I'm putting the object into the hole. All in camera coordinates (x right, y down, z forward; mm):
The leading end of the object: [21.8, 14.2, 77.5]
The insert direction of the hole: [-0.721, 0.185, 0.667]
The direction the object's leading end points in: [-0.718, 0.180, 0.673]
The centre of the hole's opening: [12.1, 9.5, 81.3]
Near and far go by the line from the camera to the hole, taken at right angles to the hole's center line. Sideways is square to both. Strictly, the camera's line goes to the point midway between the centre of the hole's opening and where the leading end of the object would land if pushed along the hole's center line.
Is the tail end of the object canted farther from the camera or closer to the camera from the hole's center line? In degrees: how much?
0 degrees
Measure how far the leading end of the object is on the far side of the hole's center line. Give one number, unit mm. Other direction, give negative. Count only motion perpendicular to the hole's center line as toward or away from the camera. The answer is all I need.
+4
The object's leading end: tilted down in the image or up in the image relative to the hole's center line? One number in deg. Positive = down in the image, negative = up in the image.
0
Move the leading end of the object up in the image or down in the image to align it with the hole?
up
